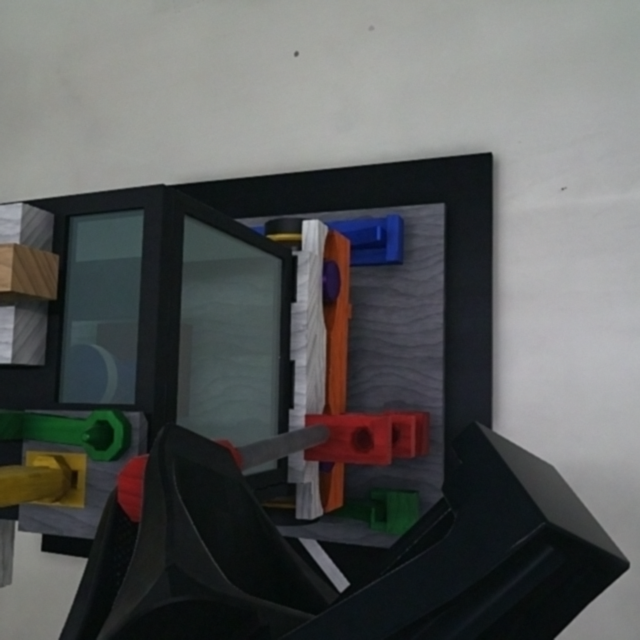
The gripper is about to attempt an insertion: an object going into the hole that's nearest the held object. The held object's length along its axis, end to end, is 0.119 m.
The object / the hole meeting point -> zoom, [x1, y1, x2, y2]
[280, 370, 390, 480]
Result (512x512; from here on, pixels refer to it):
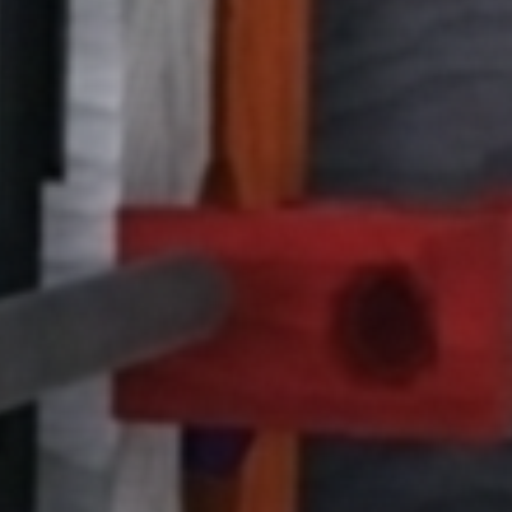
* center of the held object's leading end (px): [214, 285]
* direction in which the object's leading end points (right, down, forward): [0.39, 0.03, 0.92]
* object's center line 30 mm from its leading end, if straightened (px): [80, 301]
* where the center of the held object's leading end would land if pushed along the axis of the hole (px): [260, 280]
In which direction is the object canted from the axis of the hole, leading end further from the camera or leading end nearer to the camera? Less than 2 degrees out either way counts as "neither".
nearer
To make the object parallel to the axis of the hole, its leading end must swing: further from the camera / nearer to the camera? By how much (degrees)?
further, 3 degrees
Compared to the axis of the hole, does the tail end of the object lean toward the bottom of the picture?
yes
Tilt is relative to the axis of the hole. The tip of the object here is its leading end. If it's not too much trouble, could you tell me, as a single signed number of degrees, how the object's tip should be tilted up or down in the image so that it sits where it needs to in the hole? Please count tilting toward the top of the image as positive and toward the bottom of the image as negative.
-4°
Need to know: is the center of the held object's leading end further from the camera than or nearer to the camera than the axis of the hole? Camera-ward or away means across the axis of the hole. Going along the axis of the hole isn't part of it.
further
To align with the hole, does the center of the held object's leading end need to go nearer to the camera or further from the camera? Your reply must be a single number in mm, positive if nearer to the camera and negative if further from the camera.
11
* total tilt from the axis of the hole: 5 degrees
